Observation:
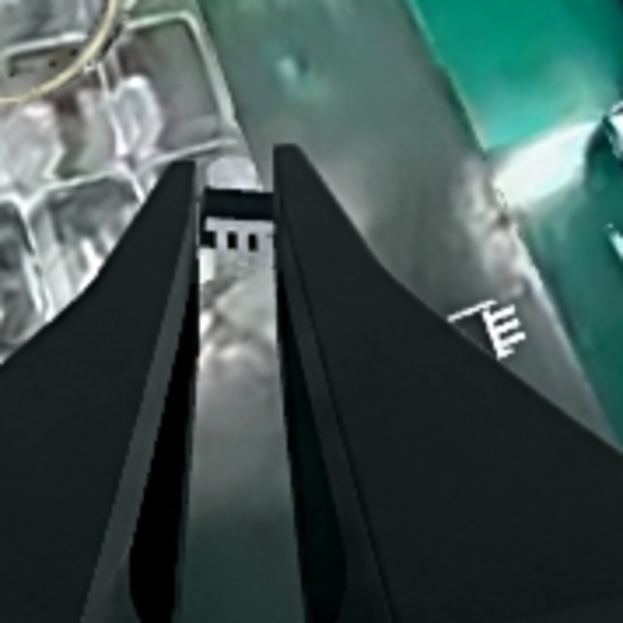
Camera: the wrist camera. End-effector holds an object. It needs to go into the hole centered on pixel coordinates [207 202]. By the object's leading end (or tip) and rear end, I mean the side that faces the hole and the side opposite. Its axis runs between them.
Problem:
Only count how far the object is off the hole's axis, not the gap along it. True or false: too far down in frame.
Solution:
True
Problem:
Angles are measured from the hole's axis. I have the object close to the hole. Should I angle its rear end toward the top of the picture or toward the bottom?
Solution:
Bottom
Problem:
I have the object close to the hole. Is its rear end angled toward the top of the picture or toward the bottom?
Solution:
Top
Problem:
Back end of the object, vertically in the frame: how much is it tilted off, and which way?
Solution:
16°, up
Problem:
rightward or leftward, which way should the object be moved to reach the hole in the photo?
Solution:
rightward
